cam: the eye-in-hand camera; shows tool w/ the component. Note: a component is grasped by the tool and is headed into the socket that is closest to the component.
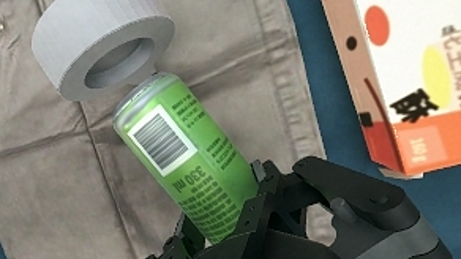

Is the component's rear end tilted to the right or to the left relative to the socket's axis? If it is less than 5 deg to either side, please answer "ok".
Right

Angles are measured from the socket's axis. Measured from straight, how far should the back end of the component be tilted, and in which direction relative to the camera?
2°, toward the camera

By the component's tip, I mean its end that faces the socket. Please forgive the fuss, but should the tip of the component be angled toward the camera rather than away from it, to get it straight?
No

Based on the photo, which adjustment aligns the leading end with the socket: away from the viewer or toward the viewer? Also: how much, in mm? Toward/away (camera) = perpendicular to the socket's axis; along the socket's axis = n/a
Unclear from this view: probably between 4 mm away and 17 mm away. A closer look or another angle would help.

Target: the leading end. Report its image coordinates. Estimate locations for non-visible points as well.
[139, 94]

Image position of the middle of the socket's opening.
[121, 65]

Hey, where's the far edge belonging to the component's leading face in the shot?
[142, 99]

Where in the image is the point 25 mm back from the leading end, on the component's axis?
[162, 122]

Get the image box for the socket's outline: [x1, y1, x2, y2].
[84, 37, 154, 88]

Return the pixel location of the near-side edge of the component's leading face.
[134, 87]

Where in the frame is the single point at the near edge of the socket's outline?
[111, 50]

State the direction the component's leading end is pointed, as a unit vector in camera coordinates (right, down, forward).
[-0.64, -0.77, -0.05]
